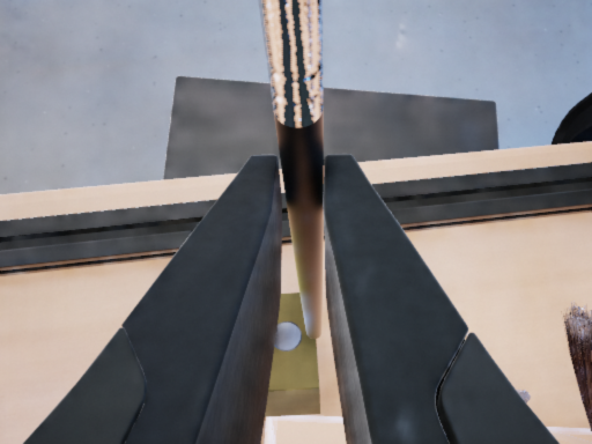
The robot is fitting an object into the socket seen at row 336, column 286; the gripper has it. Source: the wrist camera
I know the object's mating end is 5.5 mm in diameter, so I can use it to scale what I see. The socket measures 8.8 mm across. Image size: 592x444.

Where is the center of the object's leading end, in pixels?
(314, 332)
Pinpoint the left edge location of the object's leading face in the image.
(306, 333)
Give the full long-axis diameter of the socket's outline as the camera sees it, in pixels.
28 px
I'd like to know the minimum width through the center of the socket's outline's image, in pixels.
27 px
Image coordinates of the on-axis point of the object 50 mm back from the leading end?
(309, 273)
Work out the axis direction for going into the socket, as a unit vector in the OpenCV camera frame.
[0.05, 0.52, 0.85]
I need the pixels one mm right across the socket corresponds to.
3.2
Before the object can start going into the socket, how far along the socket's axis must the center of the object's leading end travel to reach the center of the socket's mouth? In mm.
2.1 mm
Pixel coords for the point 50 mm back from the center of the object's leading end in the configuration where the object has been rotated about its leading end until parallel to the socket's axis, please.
(310, 258)
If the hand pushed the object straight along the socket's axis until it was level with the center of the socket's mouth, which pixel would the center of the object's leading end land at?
(314, 334)
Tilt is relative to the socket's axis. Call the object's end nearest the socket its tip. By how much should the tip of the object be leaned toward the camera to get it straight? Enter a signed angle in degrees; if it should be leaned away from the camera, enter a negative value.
4°
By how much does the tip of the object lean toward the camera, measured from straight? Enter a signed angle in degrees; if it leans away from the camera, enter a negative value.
-4°
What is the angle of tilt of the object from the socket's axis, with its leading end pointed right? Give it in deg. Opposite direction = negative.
1
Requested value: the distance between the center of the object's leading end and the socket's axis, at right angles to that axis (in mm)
8.7 mm
